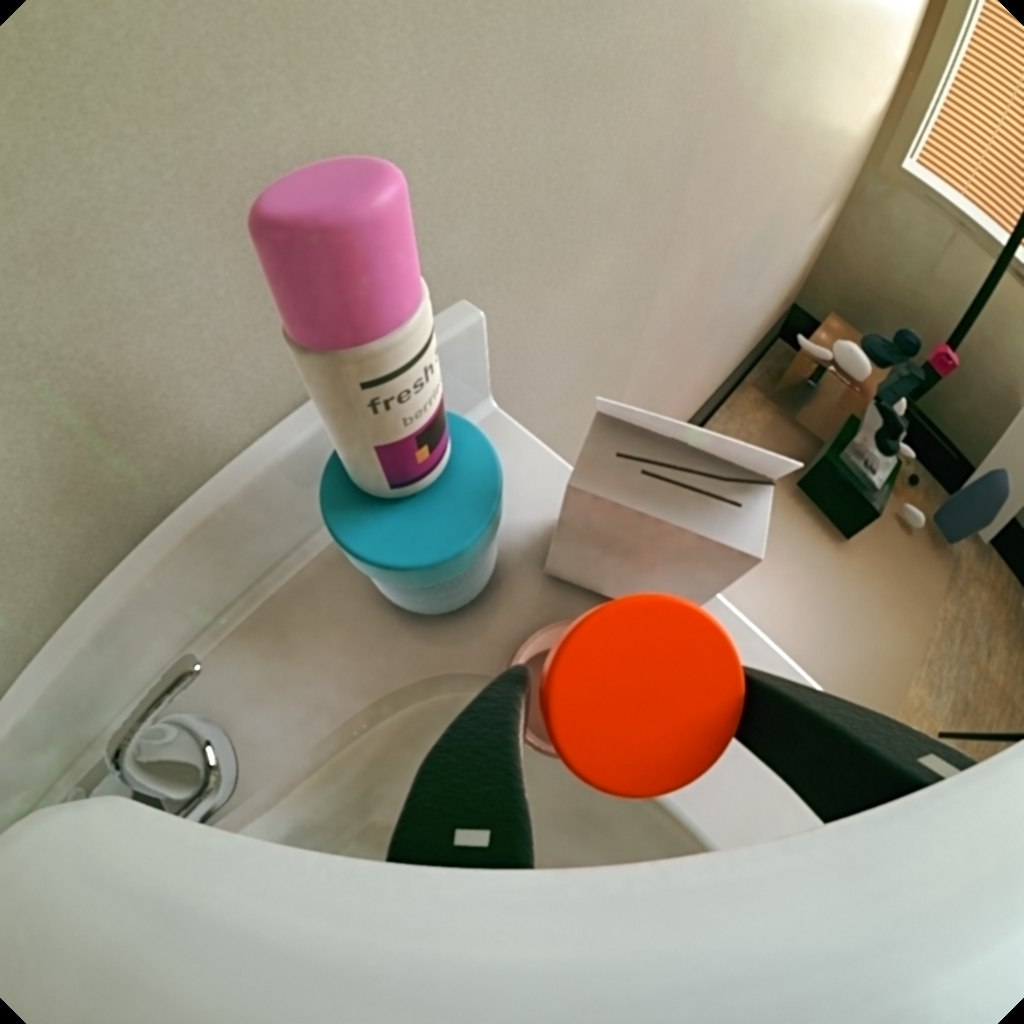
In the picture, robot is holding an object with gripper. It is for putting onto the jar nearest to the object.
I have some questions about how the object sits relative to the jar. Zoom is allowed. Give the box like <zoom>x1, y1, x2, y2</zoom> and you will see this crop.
<zoom>400, 490, 750, 840</zoom>
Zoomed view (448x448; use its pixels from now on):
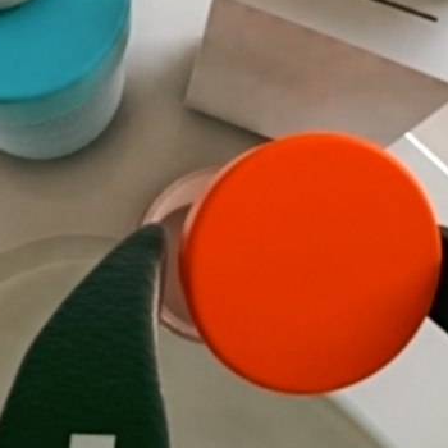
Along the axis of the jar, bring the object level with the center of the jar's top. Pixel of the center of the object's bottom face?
(266, 269)
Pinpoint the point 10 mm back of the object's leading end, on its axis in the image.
(311, 263)
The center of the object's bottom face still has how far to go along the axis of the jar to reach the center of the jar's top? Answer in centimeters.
Unclear when looking along the axis: roughly 2.50 to 4.30 cm. A look from the side would help.
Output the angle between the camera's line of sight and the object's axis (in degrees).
16
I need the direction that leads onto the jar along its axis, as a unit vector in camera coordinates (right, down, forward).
[-0.02, 0.44, 0.90]
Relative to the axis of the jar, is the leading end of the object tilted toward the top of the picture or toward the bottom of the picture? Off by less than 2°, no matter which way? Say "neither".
up
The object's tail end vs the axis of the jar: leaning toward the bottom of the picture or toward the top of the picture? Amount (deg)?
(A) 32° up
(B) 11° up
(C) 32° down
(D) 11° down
D
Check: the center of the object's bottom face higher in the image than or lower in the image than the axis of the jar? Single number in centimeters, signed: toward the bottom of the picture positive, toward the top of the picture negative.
0.54
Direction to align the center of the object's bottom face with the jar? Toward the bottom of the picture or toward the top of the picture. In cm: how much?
0.54 cm up
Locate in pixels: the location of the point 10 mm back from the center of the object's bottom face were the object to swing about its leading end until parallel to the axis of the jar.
(312, 254)
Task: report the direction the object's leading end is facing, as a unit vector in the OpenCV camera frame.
[-0.01, 0.26, 0.97]
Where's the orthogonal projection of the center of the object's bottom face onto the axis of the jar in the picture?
(252, 237)
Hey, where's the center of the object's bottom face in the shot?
(299, 258)
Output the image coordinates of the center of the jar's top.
(228, 252)
